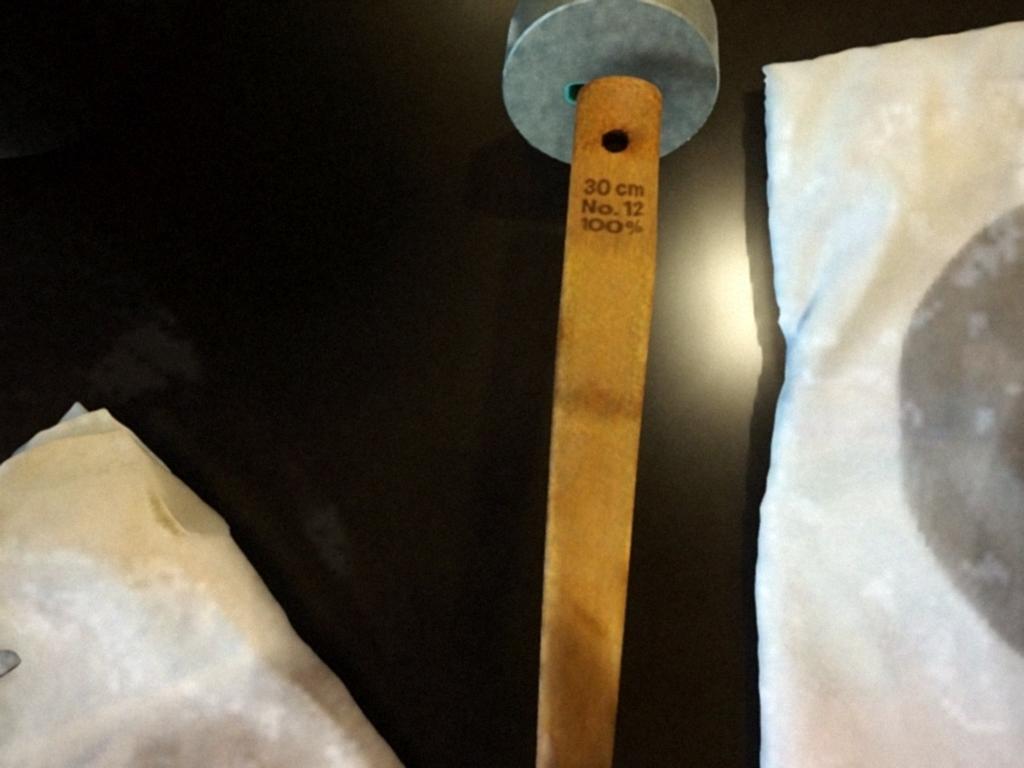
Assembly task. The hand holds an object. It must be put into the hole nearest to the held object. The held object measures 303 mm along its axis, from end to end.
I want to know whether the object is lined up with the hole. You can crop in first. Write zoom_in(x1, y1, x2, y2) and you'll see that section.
zoom_in(330, 0, 810, 480)
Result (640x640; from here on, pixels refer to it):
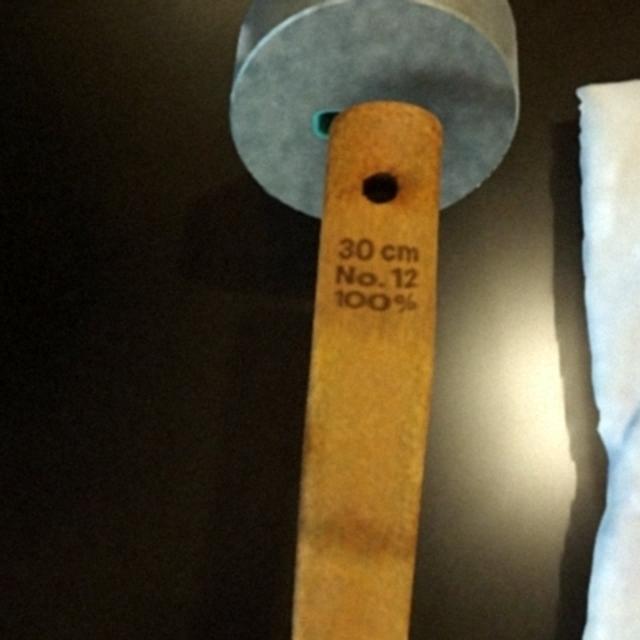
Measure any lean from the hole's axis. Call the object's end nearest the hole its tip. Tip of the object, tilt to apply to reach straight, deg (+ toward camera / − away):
-7°
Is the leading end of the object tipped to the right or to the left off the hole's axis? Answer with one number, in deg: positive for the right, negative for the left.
1
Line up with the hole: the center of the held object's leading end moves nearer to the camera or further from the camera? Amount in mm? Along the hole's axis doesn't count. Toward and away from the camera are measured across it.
further, 11 mm
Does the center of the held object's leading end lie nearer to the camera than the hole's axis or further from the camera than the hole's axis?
nearer
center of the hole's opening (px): (370, 127)
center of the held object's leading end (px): (386, 113)
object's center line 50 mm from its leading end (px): (372, 335)
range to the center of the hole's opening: 21.9 cm
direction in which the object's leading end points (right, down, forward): [0.10, -0.95, 0.30]
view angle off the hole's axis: 42 degrees
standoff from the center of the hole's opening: 9 mm
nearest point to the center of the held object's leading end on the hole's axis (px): (369, 157)
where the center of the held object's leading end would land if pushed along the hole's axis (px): (387, 82)
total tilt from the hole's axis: 7 degrees
